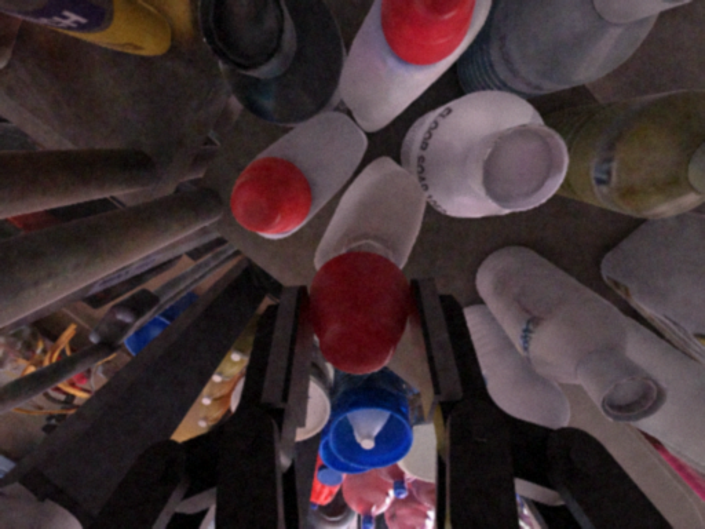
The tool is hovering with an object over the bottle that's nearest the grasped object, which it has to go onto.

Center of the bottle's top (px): [366, 268]
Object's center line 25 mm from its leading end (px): [357, 340]
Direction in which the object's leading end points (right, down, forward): [0.05, -0.37, 0.93]
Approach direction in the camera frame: [0.05, -0.37, 0.93]
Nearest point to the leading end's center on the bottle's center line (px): [364, 311]
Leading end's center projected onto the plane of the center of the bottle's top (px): [362, 257]
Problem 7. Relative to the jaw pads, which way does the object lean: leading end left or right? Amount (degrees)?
Right, 1 degree
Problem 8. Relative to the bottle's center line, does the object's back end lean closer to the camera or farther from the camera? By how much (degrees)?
0 degrees
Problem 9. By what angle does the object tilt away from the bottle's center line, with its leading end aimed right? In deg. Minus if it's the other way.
0
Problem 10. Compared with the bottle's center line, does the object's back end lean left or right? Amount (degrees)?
0 degrees
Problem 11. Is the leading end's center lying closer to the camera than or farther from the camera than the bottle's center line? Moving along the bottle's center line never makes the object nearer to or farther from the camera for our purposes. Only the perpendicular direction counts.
Closer
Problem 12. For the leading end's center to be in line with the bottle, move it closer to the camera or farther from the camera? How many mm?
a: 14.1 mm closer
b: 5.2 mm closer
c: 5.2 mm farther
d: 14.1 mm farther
c
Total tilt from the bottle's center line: 0 degrees
